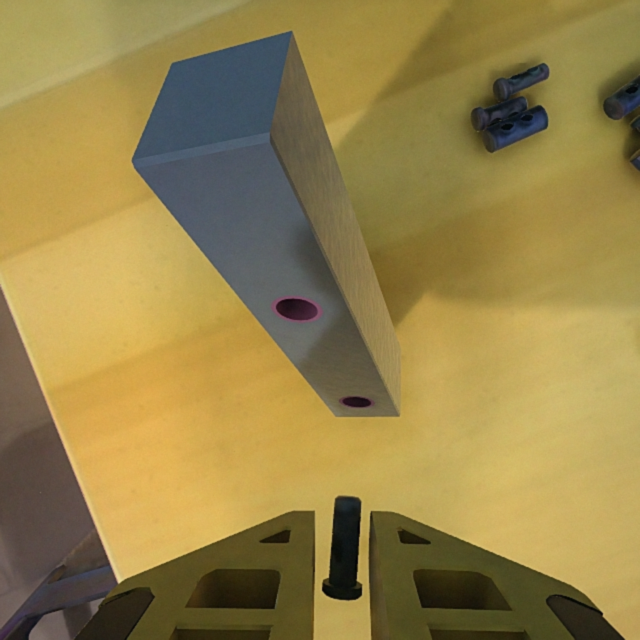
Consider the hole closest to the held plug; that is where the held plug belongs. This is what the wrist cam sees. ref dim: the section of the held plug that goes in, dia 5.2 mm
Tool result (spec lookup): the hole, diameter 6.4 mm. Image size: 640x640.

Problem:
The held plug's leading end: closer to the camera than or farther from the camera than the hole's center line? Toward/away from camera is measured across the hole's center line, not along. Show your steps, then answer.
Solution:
Leading end at (348, 496), hole at (356, 402)
Gap along the axis ≈ 20.5 mm
Pushed straight in, it lands at (354, 394)
Its miss has a component of 7.2 px closer to the camera
Scale that way ≈ 1.63 px/mm
Offset = 7.2 / 1.63 = 4.4 mm
Final answer: closer

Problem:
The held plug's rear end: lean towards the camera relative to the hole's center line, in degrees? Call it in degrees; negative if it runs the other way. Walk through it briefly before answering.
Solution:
If it were straight, the held plug would be seen about 81° from end-on
It's seen about 95° from end-on
Its rear end leans 95 - 81 = 14° farther from the camera, so its leading end points closer to the camera
Final answer: -14

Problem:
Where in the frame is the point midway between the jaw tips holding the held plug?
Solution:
(342, 527)

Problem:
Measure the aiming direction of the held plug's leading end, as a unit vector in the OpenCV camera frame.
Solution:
[0.09, -0.96, 0.26]
